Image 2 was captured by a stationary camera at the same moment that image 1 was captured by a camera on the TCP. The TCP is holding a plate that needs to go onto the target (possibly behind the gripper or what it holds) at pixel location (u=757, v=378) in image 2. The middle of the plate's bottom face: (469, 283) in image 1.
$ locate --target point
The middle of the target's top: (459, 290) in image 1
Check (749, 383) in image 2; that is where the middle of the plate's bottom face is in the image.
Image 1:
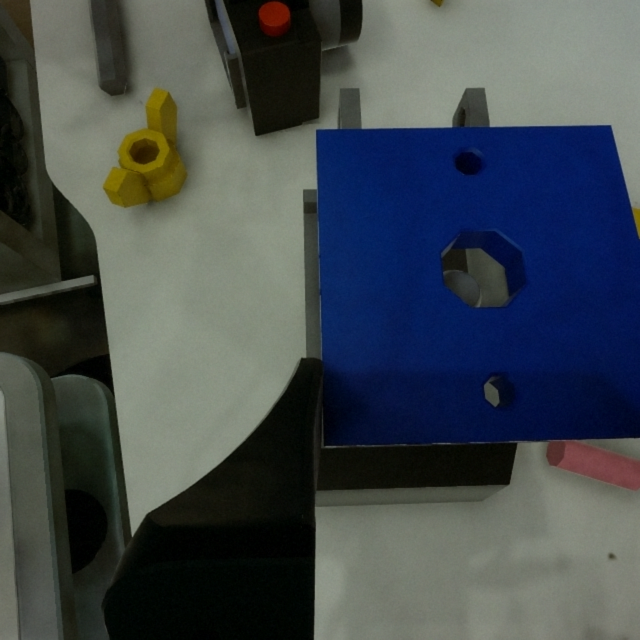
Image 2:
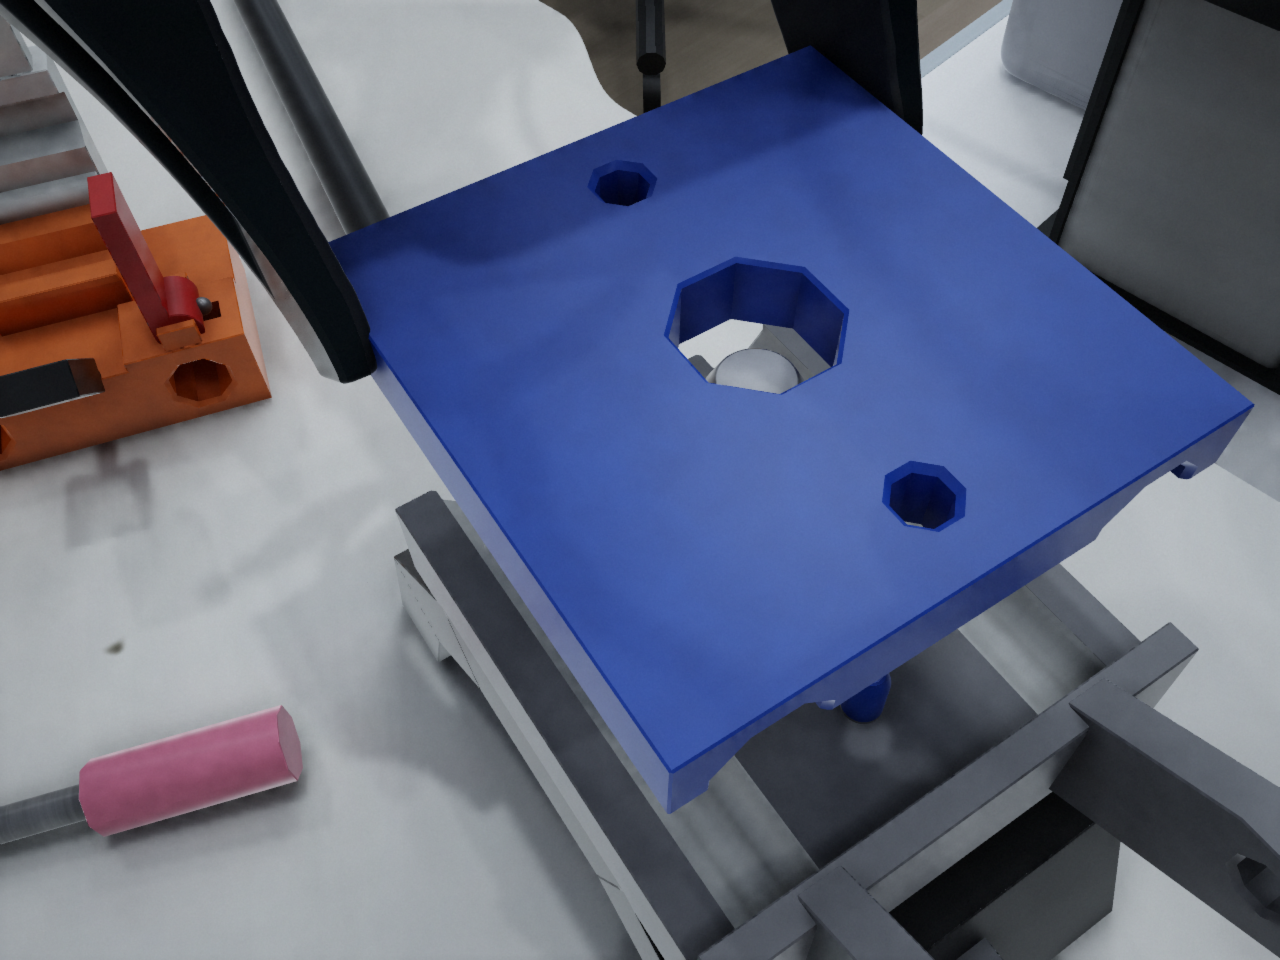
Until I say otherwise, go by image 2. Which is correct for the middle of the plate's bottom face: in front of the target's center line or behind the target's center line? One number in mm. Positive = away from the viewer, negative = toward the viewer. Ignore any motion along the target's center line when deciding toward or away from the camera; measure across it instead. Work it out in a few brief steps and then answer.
Image 2: leading end at (749, 383), target at (757, 378)
Image 1: leading end at (469, 283), target at (459, 290)
Let g be the gap along the axis, d the offset away from image 2's camera, and s the offset to the right in image 2
s ≈ -1.0 mm
In image 2 it looks -0.7 mm out along the axis: 0.66 g + 0.75 d = -0.7
In image 1 it looks 3.1 mm out along the axis: 0.44 g - 0.89 d - 0.12 s = 3.1
Solving: g = 1.8 mm, d = -2.5 mm
=> -2.5
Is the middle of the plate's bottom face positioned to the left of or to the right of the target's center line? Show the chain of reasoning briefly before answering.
Leading end at (749, 383), target at (757, 378)
Gap along the axis ≈ 1.8 mm
Pushed straight on, it lands at (749, 391)
Its miss has a component of 6.8 px to the left
Scale that way ≈ 7.07 px/mm
Offset = 6.8 / 7.07 = 1.0 mm
=> Left
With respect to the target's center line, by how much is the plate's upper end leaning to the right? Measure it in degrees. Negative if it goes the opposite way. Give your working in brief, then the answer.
Leading end at (749, 383)
10 mm back along its center line: (755, 334)
If it were straight, that would be at (753, 333)
The difference has a component of 2.1 px to the right
At about 7.54 px/mm, that's 2.1 / 7.54 = 0.3 mm
Its upper end leans asin(0.3 / 10) = 2° that way, so its leading end points to the left
=> 2
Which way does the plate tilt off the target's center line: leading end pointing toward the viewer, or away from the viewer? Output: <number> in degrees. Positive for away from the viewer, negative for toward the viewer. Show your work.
Leading end at (749, 383)
10 mm back along its center line: (755, 334)
If it were straight, that would be at (753, 333)
The difference has a component of 0.5 px toward the viewer
At about 5.49 px/mm, that's 0.5 / 5.49 = 0.1 mm
Its upper end leans asin(0.1 / 10) = 1° that way, so its leading end points away from the viewer
=> 1
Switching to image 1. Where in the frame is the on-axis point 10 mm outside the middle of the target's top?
(471, 278)
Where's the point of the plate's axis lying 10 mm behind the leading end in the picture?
(481, 270)
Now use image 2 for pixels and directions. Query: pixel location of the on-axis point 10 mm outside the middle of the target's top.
(761, 329)
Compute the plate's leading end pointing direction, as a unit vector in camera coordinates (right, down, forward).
[0.00, 0.58, 0.81]
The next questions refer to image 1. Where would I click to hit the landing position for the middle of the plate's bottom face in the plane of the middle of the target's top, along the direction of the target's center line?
(467, 285)
